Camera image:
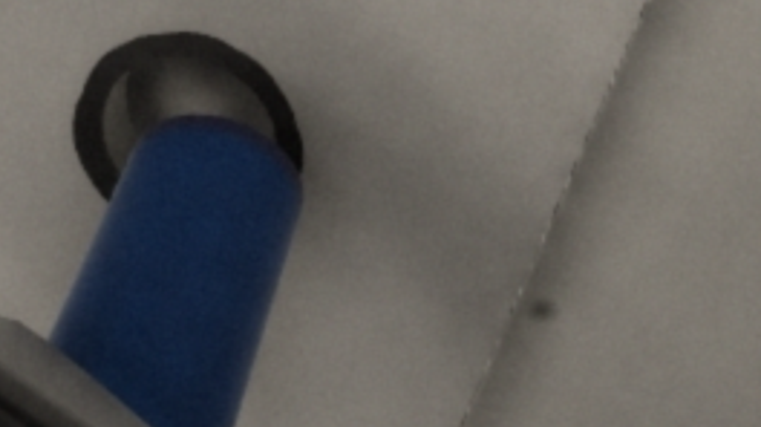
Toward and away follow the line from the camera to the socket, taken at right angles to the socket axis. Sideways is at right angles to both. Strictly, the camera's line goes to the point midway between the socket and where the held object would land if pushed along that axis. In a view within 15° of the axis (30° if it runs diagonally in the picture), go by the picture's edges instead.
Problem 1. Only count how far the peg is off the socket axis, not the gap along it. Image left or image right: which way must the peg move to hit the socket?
Image left
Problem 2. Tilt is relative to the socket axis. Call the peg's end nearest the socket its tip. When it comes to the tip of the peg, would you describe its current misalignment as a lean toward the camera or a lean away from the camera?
Toward
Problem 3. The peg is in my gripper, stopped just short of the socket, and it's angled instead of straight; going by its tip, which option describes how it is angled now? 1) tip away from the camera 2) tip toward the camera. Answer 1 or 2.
2
